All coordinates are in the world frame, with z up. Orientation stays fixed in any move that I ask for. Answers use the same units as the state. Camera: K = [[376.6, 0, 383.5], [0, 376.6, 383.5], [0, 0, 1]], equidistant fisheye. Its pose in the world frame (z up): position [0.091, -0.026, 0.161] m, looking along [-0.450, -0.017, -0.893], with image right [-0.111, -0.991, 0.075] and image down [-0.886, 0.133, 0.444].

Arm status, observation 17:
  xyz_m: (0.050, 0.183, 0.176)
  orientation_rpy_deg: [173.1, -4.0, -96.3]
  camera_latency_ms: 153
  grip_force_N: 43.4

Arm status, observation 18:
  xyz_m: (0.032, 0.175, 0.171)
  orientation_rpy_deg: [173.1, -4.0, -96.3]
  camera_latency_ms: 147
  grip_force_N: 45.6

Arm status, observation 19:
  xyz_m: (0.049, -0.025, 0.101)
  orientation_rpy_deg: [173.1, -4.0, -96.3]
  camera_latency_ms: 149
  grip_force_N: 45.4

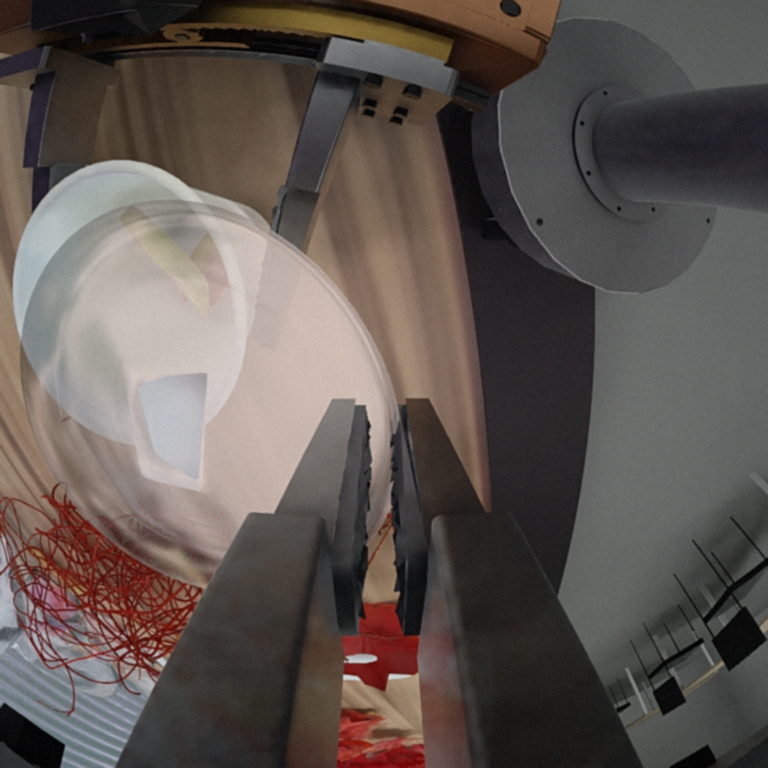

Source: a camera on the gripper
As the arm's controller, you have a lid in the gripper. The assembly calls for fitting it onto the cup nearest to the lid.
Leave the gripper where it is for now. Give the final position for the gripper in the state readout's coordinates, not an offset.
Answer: (0.049, -0.025, 0.101)
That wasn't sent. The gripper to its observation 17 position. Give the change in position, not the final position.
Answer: (0.001, 0.208, 0.075)
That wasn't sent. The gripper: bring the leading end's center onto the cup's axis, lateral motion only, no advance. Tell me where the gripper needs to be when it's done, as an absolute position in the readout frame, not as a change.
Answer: (0.075, -0.008, 0.101)
